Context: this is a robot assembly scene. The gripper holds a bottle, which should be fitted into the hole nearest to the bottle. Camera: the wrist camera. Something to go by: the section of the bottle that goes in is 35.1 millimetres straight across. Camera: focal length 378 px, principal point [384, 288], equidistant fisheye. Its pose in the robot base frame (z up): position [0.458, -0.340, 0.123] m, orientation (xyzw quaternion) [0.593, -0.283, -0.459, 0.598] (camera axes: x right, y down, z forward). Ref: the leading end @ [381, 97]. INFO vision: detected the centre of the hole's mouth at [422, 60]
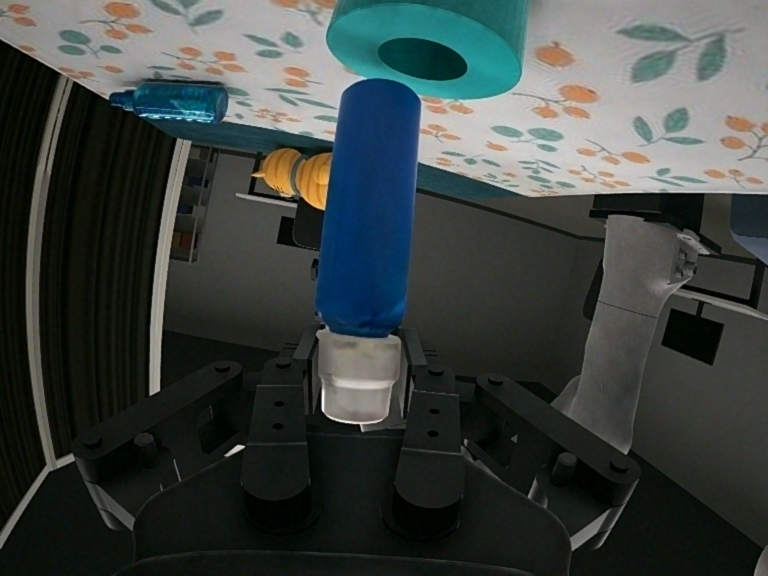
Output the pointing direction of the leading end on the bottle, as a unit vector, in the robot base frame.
[-0.21, 0.03, -0.98]
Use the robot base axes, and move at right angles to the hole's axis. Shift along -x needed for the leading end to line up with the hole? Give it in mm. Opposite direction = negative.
-5.8
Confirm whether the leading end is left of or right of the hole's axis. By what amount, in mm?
13.9 mm left
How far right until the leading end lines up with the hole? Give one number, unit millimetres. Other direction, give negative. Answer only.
13.9
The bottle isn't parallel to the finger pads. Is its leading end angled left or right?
Right
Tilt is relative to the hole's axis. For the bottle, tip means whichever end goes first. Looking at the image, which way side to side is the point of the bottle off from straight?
Left
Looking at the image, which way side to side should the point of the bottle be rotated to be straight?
Right
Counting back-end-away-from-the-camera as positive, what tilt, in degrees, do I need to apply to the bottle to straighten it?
10 degrees
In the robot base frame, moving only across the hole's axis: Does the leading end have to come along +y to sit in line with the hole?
No
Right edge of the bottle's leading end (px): [419, 102]
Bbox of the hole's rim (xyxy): [377, 37, 467, 80]
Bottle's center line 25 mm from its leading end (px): [376, 148]
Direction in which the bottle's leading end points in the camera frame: [0.09, -1.00, 0.03]
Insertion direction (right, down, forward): [0.21, -0.97, -0.14]
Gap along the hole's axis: 22.3 mm
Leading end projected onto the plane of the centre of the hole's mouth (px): [391, 54]
